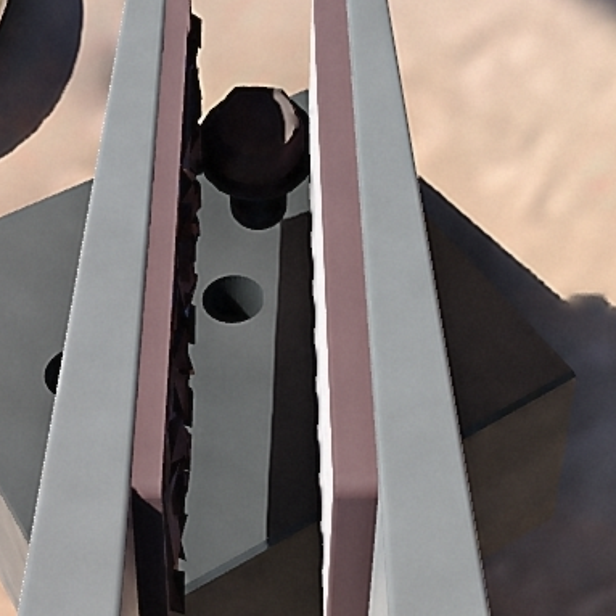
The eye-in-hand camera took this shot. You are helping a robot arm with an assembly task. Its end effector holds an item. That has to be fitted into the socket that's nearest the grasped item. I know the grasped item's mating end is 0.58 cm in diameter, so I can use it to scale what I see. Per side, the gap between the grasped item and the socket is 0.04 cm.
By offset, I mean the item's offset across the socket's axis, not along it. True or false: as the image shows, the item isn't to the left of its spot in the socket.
True
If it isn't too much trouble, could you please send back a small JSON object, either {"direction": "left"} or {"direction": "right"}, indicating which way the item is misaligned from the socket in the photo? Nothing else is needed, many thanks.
{"direction": "right"}
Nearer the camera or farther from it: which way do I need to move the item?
Nearer the camera.
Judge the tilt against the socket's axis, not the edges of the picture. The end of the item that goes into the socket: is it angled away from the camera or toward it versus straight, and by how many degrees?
Away from the camera, 19°
